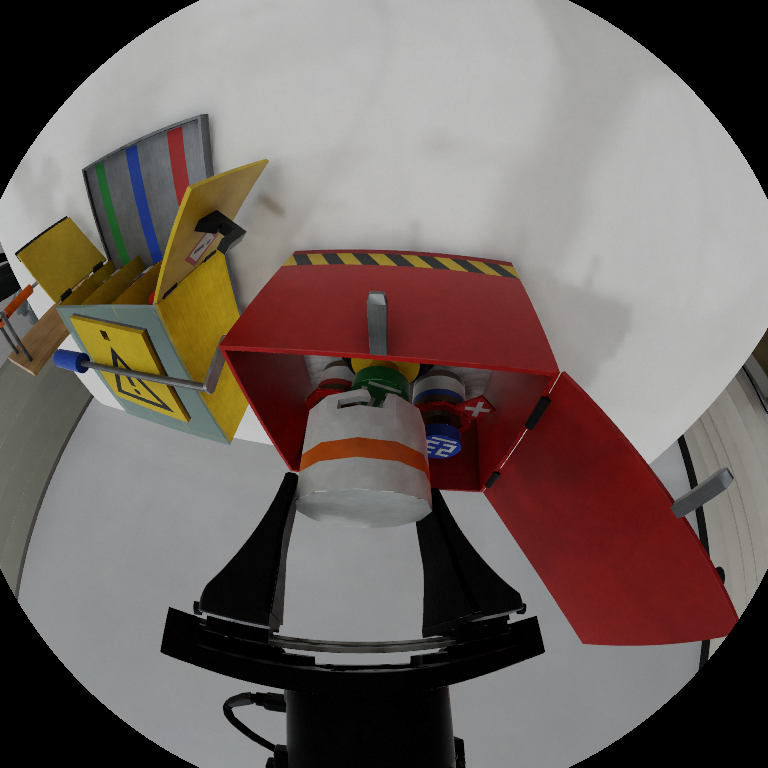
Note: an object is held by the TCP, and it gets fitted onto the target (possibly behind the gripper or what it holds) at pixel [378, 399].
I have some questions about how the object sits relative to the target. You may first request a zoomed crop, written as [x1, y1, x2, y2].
[250, 390, 470, 610]
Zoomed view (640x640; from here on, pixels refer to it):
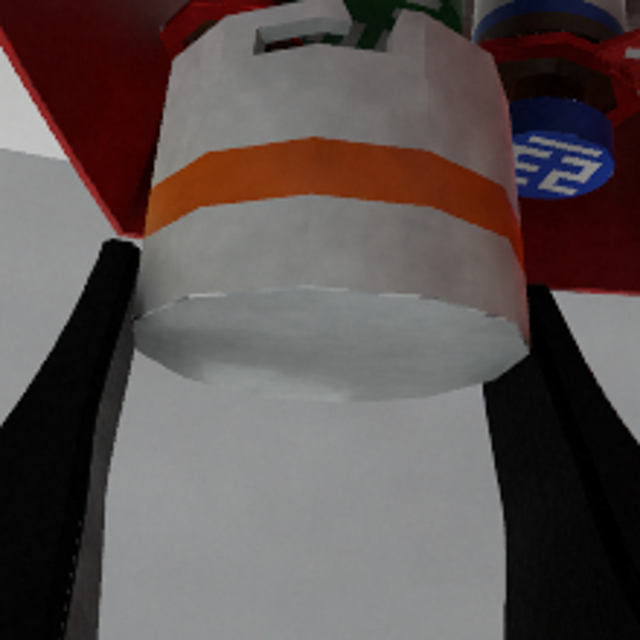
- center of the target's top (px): [374, 27]
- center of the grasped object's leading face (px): [336, 107]
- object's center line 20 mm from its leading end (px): [333, 203]
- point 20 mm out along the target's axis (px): [358, 116]
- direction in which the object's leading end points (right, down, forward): [-0.01, -0.75, 0.66]
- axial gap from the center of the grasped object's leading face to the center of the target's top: 13.9 mm
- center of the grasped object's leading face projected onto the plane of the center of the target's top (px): [348, 48]

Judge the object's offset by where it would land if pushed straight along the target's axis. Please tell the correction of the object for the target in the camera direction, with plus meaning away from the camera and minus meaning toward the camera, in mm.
-8.1 mm

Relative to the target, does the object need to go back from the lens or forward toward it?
Forward toward the lens, 8.1 mm.

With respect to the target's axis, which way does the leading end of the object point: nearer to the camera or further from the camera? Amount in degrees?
further, 1°

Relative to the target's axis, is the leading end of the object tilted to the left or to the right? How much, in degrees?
left, 8°

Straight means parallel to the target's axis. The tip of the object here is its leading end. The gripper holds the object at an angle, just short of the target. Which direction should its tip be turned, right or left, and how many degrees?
Right, 8 degrees

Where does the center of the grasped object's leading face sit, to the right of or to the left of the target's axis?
left

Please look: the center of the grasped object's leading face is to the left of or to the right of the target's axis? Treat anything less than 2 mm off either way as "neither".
left
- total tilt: 8°
